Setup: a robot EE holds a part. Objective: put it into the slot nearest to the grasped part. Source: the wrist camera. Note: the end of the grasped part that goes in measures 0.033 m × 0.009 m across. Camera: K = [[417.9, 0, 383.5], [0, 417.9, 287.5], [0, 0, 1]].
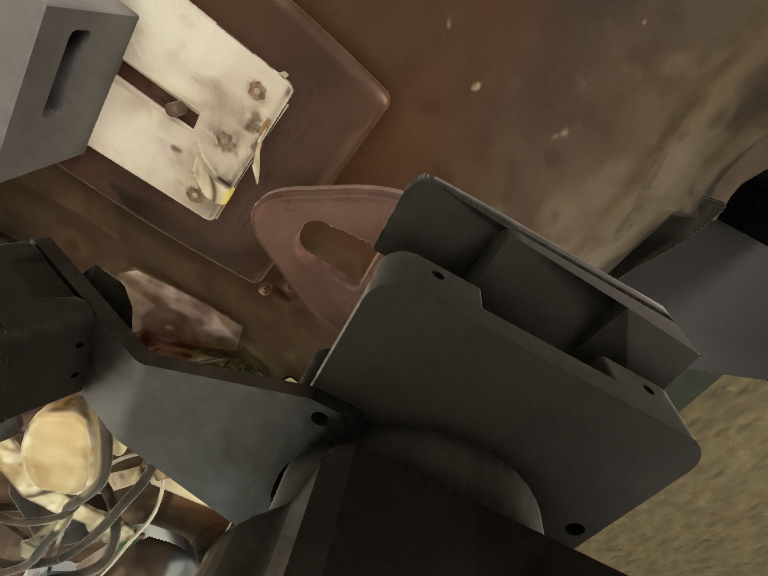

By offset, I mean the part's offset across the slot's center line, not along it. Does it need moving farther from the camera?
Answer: Yes.

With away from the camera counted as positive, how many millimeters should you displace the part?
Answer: 4 mm

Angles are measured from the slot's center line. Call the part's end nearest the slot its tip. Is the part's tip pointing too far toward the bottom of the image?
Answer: Yes

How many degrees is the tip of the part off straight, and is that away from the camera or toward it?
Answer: 8°, away from the camera
